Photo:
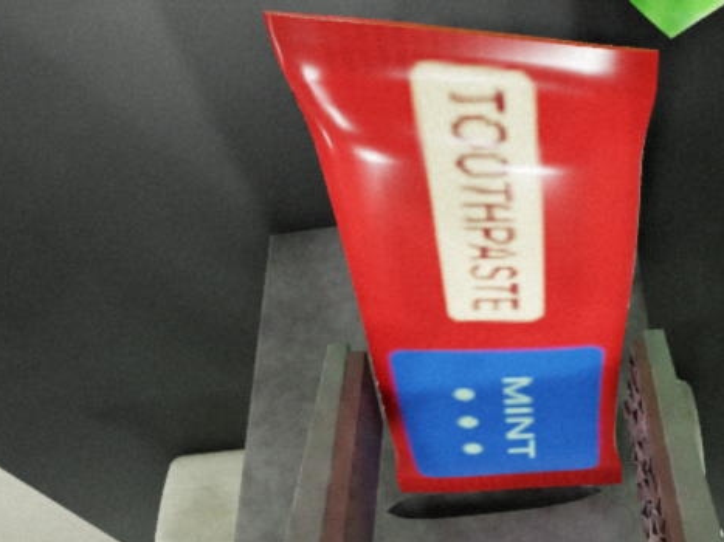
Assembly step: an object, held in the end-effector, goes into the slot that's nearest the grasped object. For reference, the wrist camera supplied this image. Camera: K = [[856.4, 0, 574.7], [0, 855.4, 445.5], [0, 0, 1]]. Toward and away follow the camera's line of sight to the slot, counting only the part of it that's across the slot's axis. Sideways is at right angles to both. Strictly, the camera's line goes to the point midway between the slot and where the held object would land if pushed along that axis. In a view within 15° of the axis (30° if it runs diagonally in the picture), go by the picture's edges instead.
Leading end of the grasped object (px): (512, 487)
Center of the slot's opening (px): (493, 500)
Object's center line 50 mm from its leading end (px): (495, 338)
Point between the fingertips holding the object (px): (501, 381)
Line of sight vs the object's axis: 30 degrees
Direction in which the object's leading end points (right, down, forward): [-0.01, 0.55, 0.84]
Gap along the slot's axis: 5.7 mm
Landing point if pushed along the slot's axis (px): (516, 498)
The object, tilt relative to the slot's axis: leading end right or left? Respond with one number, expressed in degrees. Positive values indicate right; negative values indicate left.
-8
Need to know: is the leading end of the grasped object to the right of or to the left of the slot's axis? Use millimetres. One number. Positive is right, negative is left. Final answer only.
4.9
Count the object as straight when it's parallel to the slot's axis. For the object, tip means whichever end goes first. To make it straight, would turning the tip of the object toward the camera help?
No
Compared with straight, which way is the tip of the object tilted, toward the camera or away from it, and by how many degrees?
Toward the camera, 2°
